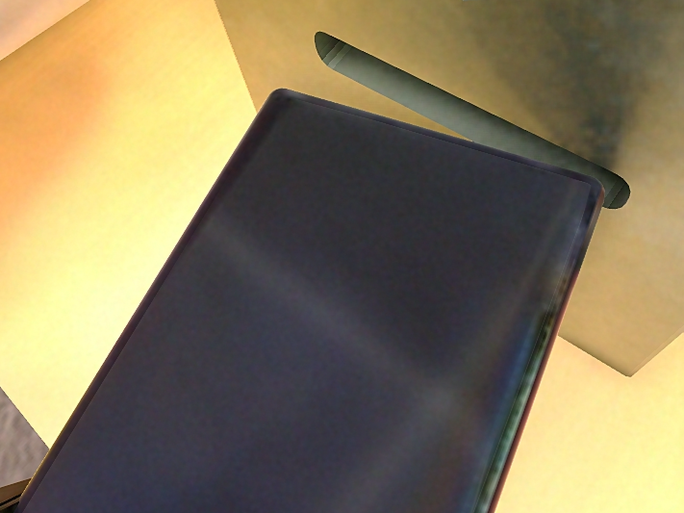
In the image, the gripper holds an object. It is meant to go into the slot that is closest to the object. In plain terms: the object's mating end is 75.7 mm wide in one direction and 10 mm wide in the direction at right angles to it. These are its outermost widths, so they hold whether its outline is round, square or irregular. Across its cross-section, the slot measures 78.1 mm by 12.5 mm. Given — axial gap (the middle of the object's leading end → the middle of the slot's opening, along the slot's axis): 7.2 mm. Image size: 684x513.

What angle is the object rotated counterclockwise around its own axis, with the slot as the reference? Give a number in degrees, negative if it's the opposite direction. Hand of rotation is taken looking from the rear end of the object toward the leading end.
1
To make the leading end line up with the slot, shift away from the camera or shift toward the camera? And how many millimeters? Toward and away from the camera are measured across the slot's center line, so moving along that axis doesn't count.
1.3 mm toward
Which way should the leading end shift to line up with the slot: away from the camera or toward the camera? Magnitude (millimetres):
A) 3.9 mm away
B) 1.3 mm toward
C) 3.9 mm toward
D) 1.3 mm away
B
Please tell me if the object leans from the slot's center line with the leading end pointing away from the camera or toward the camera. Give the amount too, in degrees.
6° away
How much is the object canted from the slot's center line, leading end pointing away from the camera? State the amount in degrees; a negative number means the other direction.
6
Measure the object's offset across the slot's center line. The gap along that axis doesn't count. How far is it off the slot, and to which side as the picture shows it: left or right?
1.9 mm to the left
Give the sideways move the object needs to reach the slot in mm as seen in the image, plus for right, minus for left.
+1.9 mm
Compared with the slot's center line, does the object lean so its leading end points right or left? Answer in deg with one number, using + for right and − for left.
-11
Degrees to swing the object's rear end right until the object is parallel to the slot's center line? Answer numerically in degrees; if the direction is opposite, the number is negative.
-11
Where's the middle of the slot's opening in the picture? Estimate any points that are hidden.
(455, 114)
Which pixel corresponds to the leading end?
(427, 135)
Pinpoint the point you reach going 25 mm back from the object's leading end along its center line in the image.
(381, 229)
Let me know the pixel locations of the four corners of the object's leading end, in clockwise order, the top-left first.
(276, 80), (608, 173), (598, 196), (283, 103)
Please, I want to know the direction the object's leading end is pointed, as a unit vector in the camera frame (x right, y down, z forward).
[0.44, -0.83, 0.34]
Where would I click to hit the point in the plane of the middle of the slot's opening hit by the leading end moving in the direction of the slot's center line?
(446, 111)
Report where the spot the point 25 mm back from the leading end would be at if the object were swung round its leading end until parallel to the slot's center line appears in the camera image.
(359, 220)
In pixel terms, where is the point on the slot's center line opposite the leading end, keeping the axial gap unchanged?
(436, 138)
